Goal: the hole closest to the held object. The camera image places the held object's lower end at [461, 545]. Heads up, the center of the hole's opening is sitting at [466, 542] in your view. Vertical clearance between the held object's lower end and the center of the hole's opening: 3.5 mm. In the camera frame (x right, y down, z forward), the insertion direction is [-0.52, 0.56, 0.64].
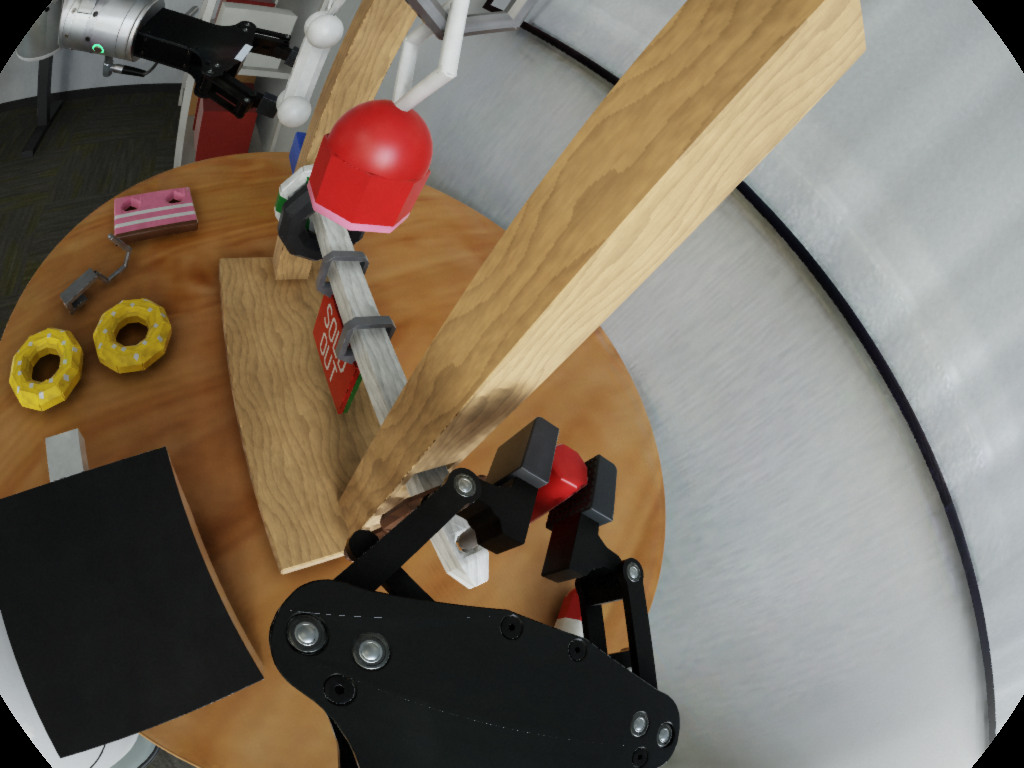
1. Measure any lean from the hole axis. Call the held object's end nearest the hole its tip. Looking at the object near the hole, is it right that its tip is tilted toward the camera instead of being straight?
Yes
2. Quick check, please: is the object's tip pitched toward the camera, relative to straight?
Yes
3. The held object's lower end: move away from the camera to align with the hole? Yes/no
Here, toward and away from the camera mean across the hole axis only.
yes
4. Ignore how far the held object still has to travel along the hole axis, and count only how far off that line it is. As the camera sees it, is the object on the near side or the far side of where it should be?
the near side
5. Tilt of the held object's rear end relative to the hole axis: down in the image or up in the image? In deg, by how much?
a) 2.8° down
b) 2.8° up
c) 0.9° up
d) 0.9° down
b
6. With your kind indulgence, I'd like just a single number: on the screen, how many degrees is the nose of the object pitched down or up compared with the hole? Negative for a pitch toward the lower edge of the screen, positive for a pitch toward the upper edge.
-2.8°
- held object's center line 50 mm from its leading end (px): [556, 475]
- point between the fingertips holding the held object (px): [558, 459]
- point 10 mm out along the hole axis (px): [479, 534]
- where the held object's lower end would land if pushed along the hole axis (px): [457, 547]
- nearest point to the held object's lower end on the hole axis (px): [471, 539]
